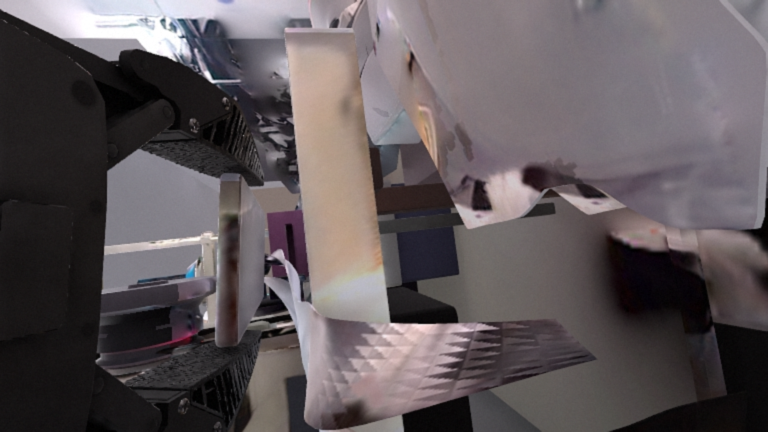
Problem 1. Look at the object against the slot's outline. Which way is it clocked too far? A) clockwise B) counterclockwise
A

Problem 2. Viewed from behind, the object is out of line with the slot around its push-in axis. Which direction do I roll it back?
Counterclockwise

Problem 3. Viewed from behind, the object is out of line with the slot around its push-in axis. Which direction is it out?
Clockwise

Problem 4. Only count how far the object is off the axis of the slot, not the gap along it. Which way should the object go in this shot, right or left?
It should go right.

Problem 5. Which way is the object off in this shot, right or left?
It's off to the left.

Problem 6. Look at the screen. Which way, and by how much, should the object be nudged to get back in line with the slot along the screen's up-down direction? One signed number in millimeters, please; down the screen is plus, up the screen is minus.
-6.5 mm

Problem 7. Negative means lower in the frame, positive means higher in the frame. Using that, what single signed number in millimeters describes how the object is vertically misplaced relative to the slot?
-6.5 mm

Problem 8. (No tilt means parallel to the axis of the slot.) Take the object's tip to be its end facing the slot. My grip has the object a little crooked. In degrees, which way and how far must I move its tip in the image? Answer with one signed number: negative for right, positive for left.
-4.4°
